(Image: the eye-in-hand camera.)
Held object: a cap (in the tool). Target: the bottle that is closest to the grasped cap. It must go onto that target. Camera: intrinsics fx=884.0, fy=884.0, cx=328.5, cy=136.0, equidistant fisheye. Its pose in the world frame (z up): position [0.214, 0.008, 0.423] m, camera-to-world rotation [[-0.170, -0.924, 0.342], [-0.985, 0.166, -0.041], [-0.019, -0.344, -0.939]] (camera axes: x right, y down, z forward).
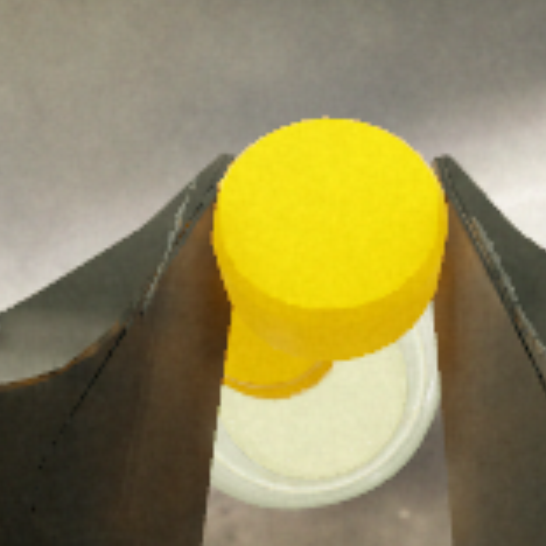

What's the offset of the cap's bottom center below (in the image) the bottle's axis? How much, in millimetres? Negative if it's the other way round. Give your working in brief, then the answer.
Bottom at (330, 260), bottle at (264, 312)
Gap along the axis ≈ 31.2 mm
Pushed straight on, it lands at (333, 295)
Its miss has a component of 16.9 px up in the image
Scale that way ≈ 5.31 px/mm
Offset = 16.9 / 5.31 = 3.2 mm
Answer: -3.2
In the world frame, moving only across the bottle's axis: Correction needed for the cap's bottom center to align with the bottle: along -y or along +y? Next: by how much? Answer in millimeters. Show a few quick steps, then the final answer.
Move right ≈ -12.9 mm, along [-0.17, -0.99, 0.00]
Move down in the image ≈ 3.2 mm, along [-0.99, 0.17, 0.00]
y: -12.9 × -0.99 + 3.2 × 0.17 = 13.3 mm
Answer: +y, 13.3 mm
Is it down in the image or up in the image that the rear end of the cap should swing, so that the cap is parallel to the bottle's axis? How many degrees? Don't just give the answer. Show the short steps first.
Bottom at (330, 260)
10 mm back along its center line: (329, 229)
If it were straight, that would be at (329, 246)
The difference has a component of 17.2 px up in the image
At about 6.89 px/mm, that's 17.2 / 6.89 = 2.5 mm
Its rear end leans asin(2.5 / 10) = 14° that way, so its bottom points down in the image
Answer: down, 14°
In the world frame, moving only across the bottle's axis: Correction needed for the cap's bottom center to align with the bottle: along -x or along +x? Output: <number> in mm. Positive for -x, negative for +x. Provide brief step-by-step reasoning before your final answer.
Move right ≈ -12.9 mm, along [-0.17, -0.99, 0.00]
Move down in the image ≈ 3.2 mm, along [-0.99, 0.17, 0.00]
x: -12.9 × -0.17 + 3.2 × -0.99 = -1.0 mm
Answer: 1.0
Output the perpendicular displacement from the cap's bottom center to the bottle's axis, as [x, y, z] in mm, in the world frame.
[-1.0, 13.2, 0.0]
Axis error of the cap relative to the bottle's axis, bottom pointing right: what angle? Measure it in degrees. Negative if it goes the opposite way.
0
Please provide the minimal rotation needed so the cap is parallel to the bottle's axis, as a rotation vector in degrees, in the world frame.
[-2, -14, 0]
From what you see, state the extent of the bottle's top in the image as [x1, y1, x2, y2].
[192, 242, 336, 384]
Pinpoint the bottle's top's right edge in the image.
(337, 312)
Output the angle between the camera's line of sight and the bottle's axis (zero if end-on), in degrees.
10°
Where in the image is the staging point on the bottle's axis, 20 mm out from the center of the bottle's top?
(253, 294)
